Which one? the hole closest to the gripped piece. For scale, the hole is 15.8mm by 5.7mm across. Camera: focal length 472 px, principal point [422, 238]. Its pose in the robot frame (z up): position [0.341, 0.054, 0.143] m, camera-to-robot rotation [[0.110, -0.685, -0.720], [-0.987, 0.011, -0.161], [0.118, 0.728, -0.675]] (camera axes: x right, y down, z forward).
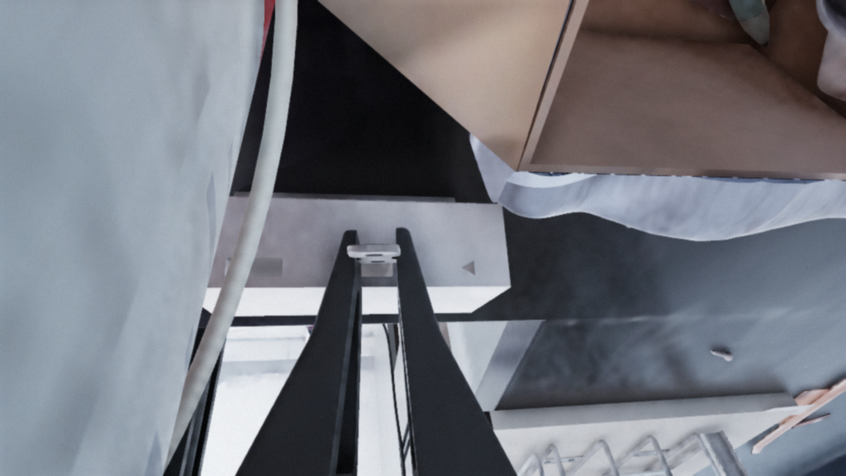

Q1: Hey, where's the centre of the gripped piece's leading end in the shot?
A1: [378, 260]

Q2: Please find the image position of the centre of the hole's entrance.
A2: [366, 267]

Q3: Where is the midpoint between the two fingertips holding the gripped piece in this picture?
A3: [377, 236]

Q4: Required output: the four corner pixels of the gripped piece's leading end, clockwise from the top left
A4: [361, 257], [396, 256], [396, 263], [361, 263]

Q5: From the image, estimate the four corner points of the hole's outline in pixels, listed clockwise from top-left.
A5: [340, 258], [392, 258], [392, 276], [339, 276]

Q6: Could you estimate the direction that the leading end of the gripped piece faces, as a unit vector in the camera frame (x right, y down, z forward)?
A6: [-0.06, 0.11, 0.99]

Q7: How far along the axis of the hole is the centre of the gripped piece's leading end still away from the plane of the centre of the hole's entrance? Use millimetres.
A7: 5 mm

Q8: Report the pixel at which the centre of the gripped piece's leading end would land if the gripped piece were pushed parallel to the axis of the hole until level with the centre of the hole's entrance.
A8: [377, 264]

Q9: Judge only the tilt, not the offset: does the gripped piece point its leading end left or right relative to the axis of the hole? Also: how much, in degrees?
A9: Right, 3°

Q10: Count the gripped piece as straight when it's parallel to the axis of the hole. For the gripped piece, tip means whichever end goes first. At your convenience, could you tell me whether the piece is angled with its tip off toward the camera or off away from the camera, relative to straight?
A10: Away

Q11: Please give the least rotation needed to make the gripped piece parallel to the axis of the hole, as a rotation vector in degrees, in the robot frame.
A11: [3, 12, -7]

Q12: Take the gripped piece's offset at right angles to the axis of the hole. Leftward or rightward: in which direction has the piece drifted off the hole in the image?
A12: Rightward

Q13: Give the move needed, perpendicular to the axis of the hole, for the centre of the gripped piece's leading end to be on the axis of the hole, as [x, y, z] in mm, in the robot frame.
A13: [-0.3, 3.3, 0.8]

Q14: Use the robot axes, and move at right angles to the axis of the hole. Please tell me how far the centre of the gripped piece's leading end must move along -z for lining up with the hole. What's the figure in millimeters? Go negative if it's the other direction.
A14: -1

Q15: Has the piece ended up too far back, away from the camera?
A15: Yes

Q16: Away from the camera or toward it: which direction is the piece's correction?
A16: Toward the camera.

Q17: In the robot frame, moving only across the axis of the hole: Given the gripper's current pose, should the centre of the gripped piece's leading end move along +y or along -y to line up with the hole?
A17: +y
